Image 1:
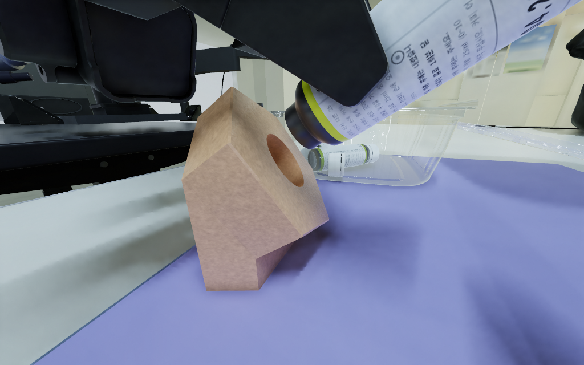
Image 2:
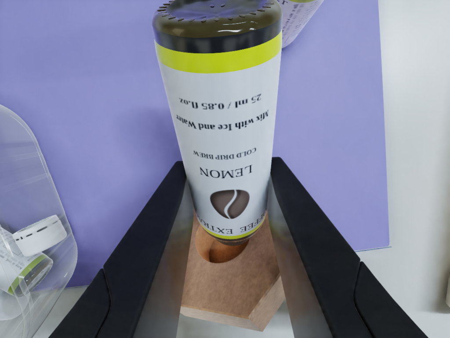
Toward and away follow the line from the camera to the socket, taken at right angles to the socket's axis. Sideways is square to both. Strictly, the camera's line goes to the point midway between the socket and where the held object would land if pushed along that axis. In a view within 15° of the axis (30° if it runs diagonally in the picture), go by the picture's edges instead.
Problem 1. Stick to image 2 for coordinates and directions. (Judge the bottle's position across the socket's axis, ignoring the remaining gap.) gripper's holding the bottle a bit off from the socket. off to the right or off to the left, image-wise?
to the right
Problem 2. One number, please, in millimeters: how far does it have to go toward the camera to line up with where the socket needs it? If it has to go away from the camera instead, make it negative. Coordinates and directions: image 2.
-9.0 mm
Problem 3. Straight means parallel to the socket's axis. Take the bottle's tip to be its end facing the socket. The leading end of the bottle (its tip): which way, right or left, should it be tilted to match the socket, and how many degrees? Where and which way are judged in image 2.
Right, 14°
